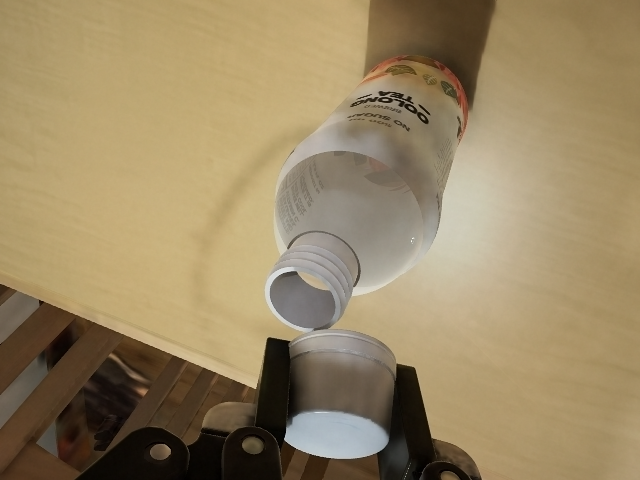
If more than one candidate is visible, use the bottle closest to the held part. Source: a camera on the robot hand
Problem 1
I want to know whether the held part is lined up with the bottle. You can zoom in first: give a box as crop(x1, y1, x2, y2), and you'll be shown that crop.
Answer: crop(190, 180, 490, 480)
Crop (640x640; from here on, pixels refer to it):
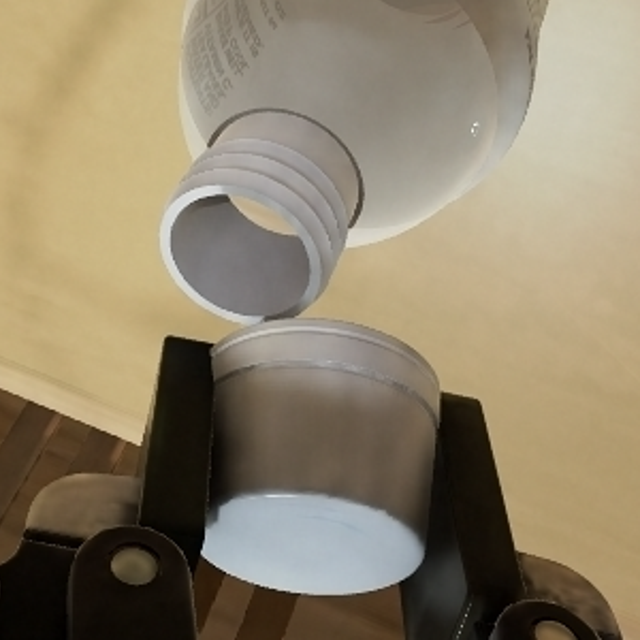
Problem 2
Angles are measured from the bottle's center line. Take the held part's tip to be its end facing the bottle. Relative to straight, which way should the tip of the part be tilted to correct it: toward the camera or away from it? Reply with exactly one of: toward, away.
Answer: away
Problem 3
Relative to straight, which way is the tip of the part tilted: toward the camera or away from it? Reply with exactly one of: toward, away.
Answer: toward
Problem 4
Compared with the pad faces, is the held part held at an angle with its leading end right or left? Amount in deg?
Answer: right, 0.1 degrees
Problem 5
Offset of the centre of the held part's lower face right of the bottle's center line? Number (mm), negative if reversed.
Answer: 18.1
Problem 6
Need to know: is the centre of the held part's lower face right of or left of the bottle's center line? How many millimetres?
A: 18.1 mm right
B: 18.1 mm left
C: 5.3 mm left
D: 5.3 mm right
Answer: A
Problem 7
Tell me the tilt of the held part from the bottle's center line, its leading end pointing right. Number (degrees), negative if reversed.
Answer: -16.5
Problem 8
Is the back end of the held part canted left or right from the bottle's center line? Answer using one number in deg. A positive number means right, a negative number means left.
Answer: 16.5
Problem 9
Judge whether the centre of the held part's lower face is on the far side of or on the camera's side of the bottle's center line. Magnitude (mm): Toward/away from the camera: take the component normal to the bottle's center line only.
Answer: far side, 2.6 mm
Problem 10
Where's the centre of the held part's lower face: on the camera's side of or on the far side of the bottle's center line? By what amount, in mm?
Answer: far side, 2.6 mm
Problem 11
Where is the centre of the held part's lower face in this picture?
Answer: [319, 384]
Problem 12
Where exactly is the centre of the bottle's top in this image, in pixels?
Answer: [238, 257]
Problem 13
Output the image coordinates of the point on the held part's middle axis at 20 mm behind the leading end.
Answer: [308, 524]
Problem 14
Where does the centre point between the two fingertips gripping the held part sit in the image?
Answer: [306, 421]
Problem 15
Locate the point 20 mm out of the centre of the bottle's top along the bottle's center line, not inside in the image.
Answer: [187, 346]
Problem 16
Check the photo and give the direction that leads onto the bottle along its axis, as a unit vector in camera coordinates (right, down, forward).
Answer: [0.31, -0.49, 0.81]
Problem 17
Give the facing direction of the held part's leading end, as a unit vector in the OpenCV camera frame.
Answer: [0.10, -0.72, 0.68]
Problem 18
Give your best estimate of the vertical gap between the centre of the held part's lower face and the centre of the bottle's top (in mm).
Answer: 12.8 mm
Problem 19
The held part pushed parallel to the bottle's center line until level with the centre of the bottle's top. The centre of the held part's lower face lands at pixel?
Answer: [343, 325]
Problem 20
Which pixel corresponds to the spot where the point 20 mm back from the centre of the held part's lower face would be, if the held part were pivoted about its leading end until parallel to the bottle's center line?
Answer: [273, 494]
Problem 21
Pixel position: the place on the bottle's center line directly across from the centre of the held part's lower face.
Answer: [207, 312]
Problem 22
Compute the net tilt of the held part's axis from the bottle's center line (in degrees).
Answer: 19.6 degrees
